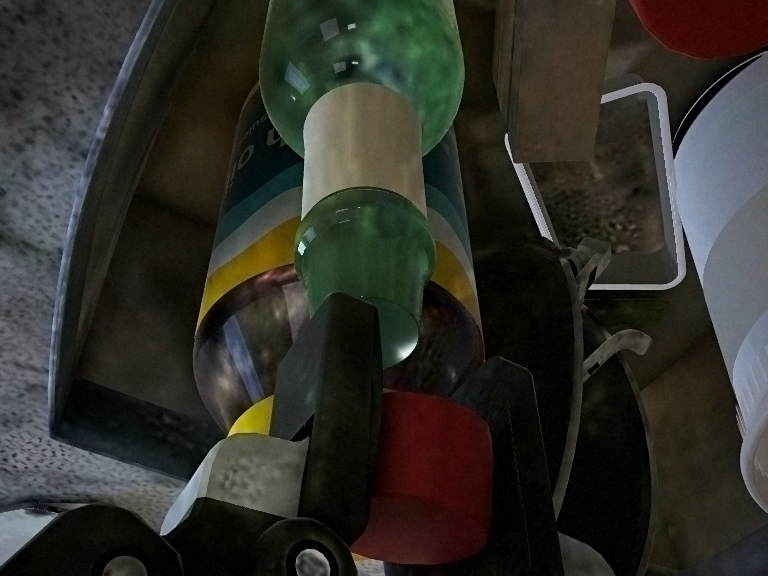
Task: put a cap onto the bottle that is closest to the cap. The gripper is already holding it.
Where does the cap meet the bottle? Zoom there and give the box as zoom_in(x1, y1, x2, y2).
zoom_in(190, 170, 570, 550)
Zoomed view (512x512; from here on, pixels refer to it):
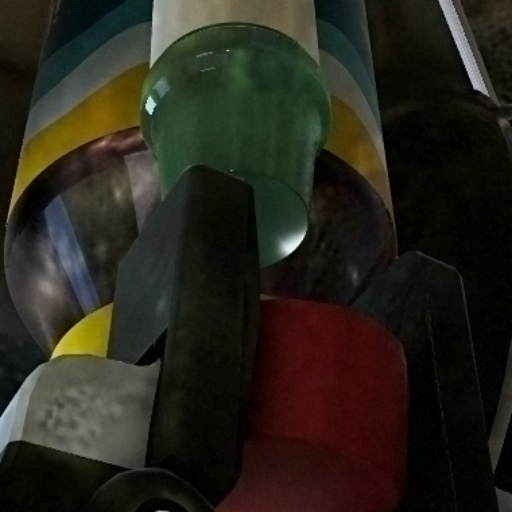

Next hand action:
Swing the cap's rear end 8° right and 8° toward the camera, pivoting on its leading end. Move the cap 6.3 mm left and 2.2 mm away from the camera. Then push it straight on.

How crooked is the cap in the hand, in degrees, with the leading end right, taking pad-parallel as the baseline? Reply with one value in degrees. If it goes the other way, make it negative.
0

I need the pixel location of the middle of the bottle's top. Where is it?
(237, 223)

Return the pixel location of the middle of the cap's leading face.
(297, 355)

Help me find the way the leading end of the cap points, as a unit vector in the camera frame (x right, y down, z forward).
[0.11, -0.78, 0.61]

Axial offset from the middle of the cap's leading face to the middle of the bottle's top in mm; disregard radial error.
21.6 mm

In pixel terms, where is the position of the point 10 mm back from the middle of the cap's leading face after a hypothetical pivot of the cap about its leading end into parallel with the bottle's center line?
(302, 437)

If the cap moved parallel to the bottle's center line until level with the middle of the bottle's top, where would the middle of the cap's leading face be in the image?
(289, 208)
